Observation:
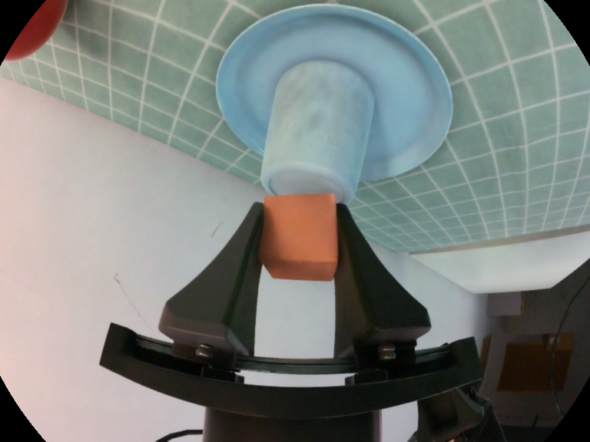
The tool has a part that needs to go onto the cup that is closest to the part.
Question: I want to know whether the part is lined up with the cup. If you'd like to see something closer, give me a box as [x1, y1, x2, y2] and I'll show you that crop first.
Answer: [200, 150, 400, 350]
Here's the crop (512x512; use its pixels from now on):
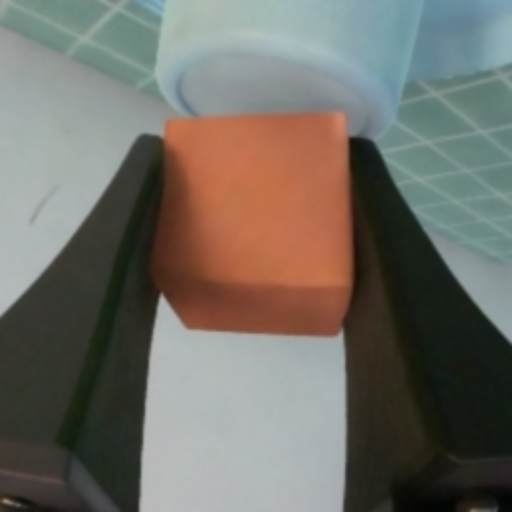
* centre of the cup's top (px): (272, 106)
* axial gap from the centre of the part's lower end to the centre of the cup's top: 15 mm
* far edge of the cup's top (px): (263, 150)
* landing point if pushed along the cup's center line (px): (273, 98)
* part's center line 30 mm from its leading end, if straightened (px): (232, 298)

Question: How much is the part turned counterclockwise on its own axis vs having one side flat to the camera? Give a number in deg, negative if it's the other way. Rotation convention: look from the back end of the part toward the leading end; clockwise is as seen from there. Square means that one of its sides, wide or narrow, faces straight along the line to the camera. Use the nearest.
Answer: 5.5
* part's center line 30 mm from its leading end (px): (256, 296)
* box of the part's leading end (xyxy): [161, 112, 347, 198]

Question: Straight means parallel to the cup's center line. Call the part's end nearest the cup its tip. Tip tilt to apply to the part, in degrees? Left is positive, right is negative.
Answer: -8.3°

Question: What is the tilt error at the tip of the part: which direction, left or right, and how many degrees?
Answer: Left, 8.3°

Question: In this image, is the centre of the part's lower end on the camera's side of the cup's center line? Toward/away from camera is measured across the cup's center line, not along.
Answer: yes
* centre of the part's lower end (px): (260, 161)
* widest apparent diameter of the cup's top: 242 px
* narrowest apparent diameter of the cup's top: 108 px

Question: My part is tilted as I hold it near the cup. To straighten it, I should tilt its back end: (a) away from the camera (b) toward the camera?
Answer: a

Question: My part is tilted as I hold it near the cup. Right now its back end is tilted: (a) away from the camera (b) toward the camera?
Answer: b

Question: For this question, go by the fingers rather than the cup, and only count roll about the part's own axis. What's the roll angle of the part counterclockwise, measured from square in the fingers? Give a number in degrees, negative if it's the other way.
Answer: 7.6
